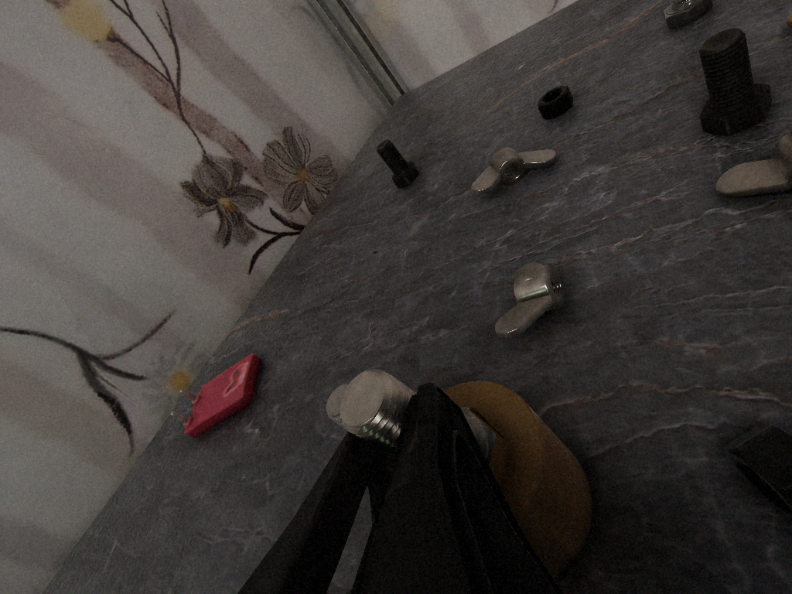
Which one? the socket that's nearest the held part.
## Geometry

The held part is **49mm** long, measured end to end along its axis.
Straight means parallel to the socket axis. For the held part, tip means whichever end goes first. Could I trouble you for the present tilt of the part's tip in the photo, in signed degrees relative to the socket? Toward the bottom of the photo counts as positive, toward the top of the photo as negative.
-4°
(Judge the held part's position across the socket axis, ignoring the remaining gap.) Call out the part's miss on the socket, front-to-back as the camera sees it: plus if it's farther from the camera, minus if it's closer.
-5.5 mm
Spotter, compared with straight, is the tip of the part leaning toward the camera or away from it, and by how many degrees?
Away from the camera, 4°
